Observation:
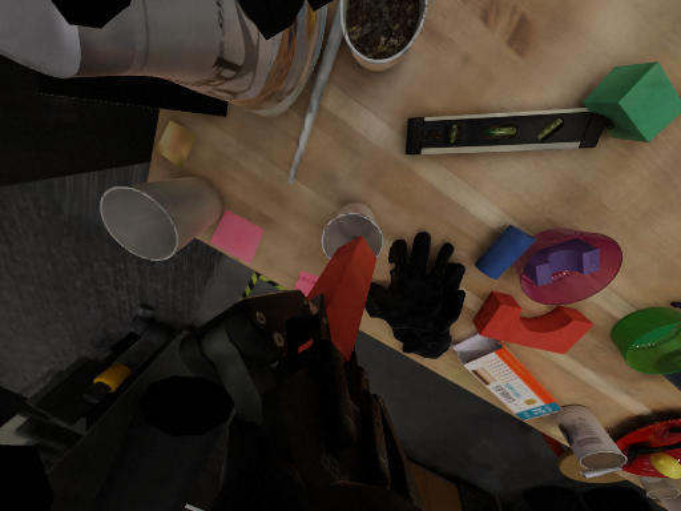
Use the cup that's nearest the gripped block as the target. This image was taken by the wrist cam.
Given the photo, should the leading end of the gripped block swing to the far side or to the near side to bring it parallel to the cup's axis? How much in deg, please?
0.4° to the near side

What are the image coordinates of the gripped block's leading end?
[357, 253]

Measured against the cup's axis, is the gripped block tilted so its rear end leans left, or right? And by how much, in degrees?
7.8° left

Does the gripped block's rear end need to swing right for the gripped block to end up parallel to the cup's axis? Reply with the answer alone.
Yes

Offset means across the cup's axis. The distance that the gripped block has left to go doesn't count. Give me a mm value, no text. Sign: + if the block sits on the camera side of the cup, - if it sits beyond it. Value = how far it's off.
-5

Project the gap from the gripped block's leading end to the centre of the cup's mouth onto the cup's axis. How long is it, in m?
Can't tell exactly from this far: probably 0.011 to 0.042 m. A closer look would settle it.

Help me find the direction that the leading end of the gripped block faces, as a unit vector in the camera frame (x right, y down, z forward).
[0.25, -0.44, 0.86]

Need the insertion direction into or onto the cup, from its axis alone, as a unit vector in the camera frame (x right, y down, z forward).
[0.12, -0.47, 0.87]

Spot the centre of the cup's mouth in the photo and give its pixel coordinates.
[351, 243]

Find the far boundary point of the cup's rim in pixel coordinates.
[348, 268]

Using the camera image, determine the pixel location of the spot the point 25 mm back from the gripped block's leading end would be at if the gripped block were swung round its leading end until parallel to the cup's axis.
[355, 263]

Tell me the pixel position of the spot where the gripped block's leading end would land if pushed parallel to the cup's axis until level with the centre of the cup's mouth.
[357, 247]
